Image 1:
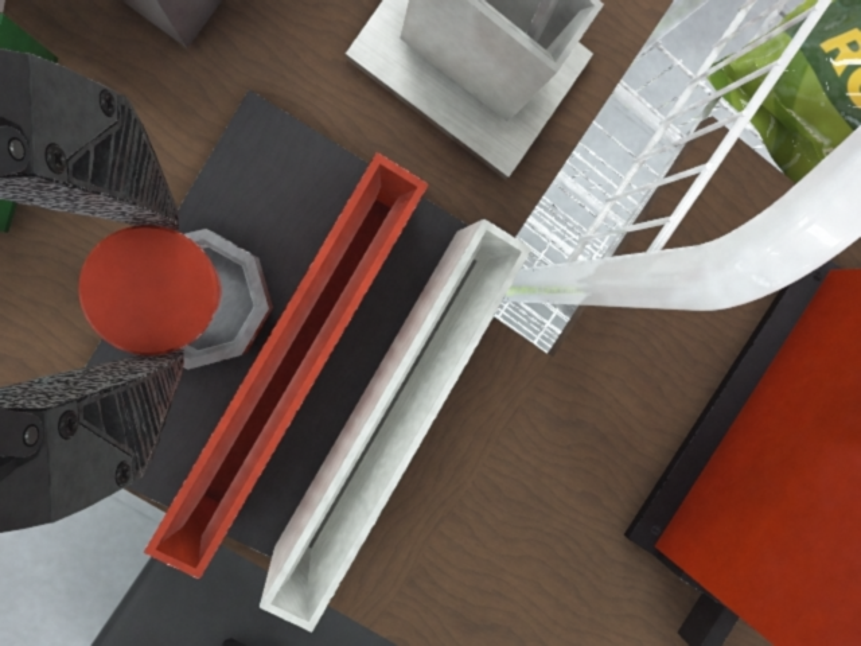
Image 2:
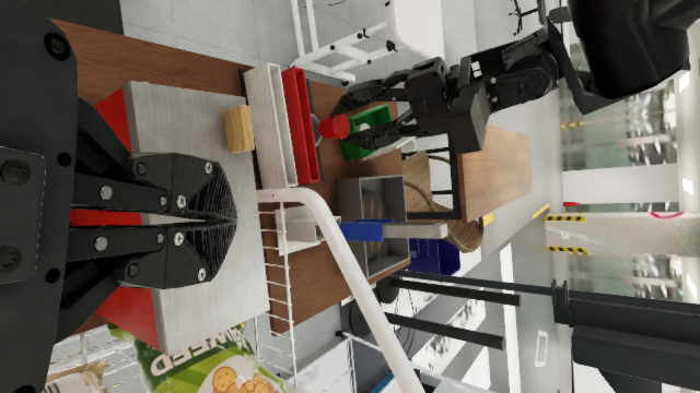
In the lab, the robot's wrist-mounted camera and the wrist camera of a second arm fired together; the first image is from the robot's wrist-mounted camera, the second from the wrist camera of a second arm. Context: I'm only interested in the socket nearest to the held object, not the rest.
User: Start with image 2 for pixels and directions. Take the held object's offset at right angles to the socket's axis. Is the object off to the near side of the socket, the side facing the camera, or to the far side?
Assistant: far
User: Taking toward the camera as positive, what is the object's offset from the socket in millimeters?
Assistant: -2 mm
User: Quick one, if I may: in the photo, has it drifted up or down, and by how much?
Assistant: Down, 3 mm
